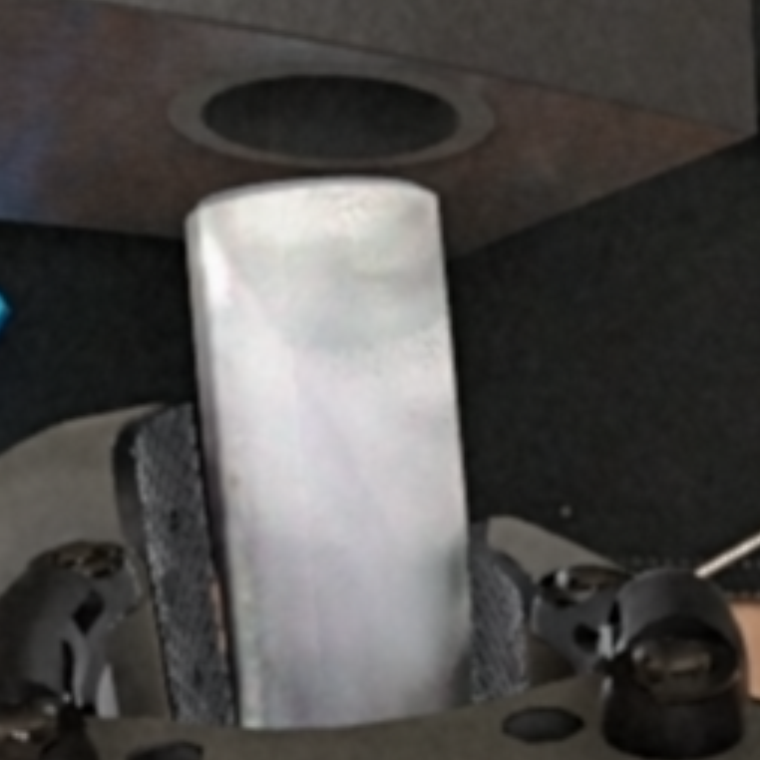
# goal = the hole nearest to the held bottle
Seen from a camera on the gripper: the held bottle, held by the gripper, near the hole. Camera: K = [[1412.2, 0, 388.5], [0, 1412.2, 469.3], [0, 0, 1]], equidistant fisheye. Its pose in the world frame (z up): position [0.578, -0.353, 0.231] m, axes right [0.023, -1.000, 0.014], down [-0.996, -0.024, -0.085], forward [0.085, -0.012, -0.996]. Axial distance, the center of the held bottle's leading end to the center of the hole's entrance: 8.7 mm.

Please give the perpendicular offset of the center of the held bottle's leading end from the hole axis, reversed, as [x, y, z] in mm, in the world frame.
[0.0, -2.4, 1.7]

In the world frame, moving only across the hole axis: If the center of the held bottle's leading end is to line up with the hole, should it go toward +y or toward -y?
-y

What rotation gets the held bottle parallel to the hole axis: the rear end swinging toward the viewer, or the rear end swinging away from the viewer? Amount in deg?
6 degrees toward

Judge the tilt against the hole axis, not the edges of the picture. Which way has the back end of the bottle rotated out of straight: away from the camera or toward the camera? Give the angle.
Away from the camera, 6°

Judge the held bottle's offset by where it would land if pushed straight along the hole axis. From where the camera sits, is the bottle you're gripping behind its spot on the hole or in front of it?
Behind

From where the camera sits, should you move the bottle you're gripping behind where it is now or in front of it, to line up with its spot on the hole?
In front

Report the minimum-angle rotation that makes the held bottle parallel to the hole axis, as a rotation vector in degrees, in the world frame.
[0, 6, -6]

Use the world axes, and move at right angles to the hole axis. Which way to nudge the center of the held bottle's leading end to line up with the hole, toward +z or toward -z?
+z

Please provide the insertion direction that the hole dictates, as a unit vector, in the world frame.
[1.00, 0.00, 0.00]

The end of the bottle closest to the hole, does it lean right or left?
It leans left.
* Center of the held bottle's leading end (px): (309, 191)
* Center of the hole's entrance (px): (330, 120)
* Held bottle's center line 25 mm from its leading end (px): (326, 395)
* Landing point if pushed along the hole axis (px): (311, 124)
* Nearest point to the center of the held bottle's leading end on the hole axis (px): (328, 188)
